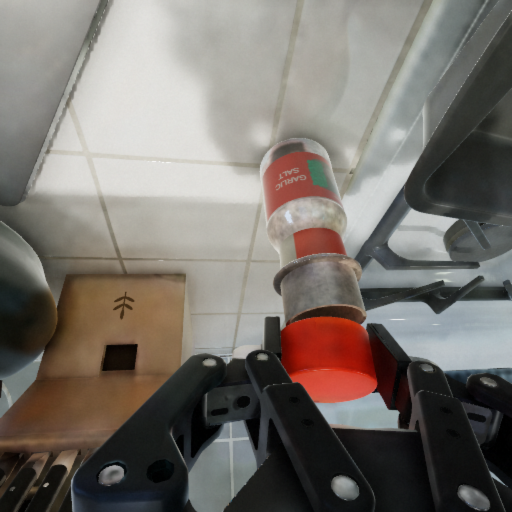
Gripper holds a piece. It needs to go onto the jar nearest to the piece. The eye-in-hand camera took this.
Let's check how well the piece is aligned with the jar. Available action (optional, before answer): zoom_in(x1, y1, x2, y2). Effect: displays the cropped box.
zoom_in(230, 230, 420, 420)
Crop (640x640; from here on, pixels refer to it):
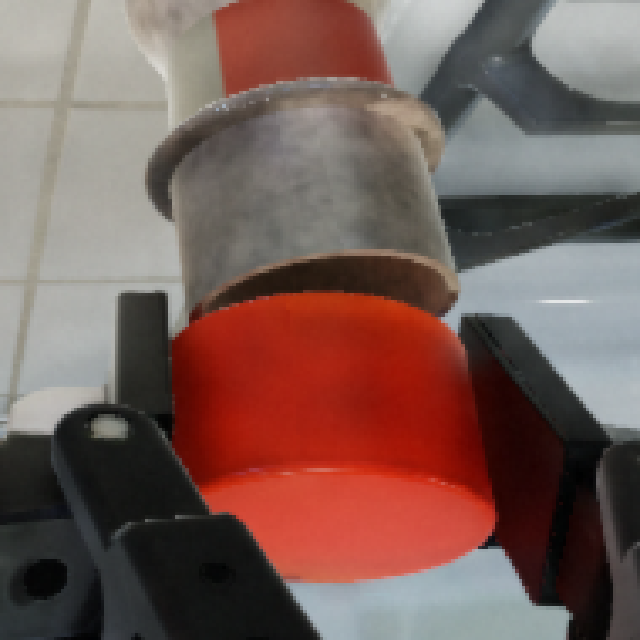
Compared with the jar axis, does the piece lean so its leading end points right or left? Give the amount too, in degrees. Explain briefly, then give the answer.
Leading end at (310, 366)
20 mm back along its center line: (323, 506)
If it were straight, that would be at (337, 510)
The difference has a component of 13.5 px left
At about 7.68 px/mm, that's 13.5 / 7.68 = 1.8 mm
Its back end leans asin(1.8 / 20) = 5° that way, so its leading end points right
So: 5° right
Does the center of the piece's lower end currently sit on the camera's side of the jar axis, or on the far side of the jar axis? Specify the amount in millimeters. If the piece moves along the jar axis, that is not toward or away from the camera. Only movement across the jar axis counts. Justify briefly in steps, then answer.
Leading end at (310, 366), jar at (322, 311)
Gap along the axis ≈ 4.7 mm
Pushed straight on, it lands at (304, 335)
Its miss has a component of 20.2 px away from the camera
Scale that way ≈ 2.7 px/mm
Offset = 20.2 / 2.7 = 7.5 mm
So: 7.5 mm to the far side
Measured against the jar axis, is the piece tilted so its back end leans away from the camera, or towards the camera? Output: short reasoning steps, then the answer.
Leading end at (310, 366)
20 mm back along its center line: (323, 506)
If it were straight, that would be at (337, 510)
The difference has a component of 4.2 px towards the camera
At about 1.92 px/mm, that's 4.2 / 1.92 = 2.2 mm
Its back end leans asin(2.2 / 20) = 6° that way, so its leading end points away from the camera
So: Towards
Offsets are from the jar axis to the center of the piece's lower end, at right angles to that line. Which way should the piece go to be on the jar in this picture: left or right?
right
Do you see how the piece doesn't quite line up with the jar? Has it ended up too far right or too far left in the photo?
It's ended up too far left.
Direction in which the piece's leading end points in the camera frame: [0.04, -0.77, 0.64]
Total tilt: 8°
